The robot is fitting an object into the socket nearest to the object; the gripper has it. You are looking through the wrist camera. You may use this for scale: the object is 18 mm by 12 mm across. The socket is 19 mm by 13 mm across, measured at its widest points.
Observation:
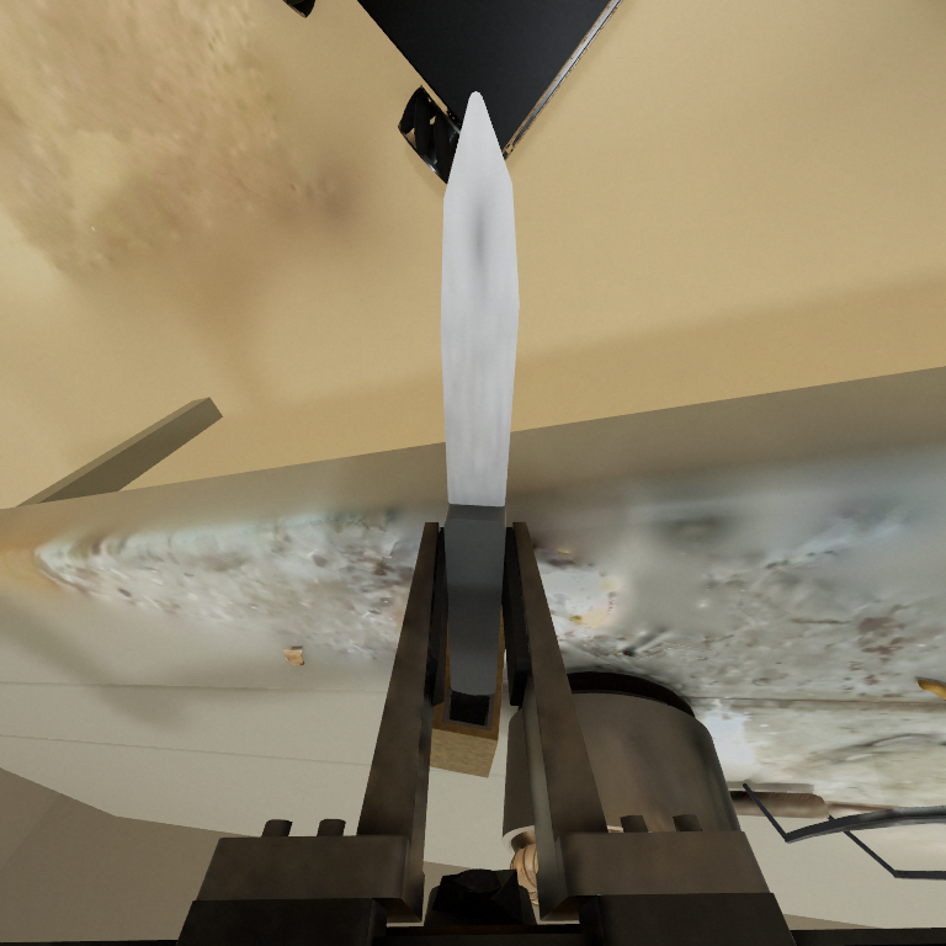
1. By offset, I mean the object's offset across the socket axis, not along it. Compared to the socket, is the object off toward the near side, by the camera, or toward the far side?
Toward the near side, 3 mm.
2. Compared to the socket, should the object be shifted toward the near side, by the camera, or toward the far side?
Toward the far side, 3 mm.
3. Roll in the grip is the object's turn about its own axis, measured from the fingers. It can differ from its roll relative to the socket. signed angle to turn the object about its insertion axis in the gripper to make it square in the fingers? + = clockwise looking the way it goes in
-5°
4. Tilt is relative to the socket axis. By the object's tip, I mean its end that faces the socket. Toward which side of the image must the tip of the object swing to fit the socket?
Left
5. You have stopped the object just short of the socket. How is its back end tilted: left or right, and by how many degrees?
Left, 4°
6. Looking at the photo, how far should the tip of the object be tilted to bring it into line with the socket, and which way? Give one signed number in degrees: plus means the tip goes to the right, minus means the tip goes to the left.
-4°
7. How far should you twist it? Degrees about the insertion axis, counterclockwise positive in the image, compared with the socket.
-3
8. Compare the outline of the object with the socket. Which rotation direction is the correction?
Clockwise
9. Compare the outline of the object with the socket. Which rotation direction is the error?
Counterclockwise
